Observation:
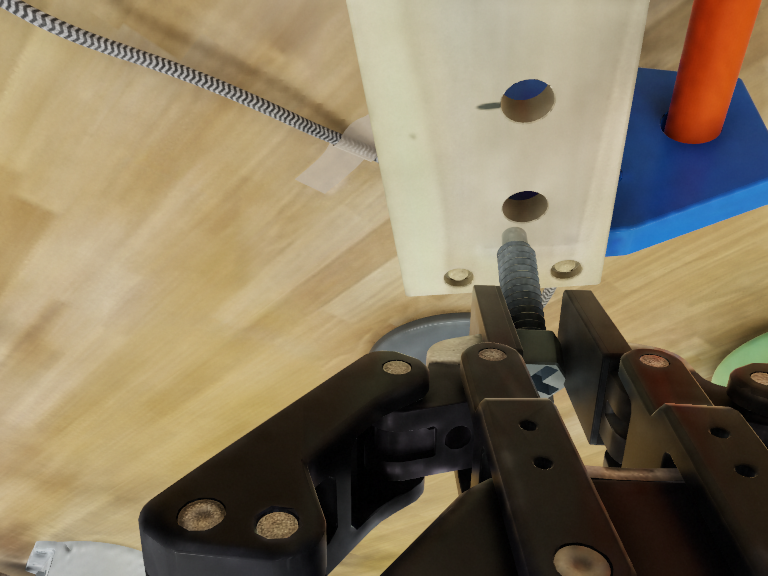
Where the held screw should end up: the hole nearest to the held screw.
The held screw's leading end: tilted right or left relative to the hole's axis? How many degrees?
right, 0.1°

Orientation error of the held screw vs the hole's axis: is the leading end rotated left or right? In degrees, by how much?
right, 0.1°

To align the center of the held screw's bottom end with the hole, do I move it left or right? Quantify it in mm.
right, 4.3 mm

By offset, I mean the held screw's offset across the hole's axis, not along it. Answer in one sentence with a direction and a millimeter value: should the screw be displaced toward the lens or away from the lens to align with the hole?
It should be displaced 3.9 mm away from the lens.

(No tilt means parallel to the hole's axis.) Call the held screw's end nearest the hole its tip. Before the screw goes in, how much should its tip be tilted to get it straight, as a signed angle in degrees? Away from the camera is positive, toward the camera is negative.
-3.0°
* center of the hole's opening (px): [525, 207]
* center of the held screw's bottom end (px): [513, 234]
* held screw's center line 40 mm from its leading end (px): [526, 344]
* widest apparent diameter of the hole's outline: 46 px
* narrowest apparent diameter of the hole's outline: 31 px
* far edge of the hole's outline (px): [526, 222]
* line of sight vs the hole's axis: 46.7°
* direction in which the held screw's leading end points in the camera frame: [0.04, -0.76, 0.64]
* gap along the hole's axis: 13.9 mm
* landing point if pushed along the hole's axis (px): [509, 201]
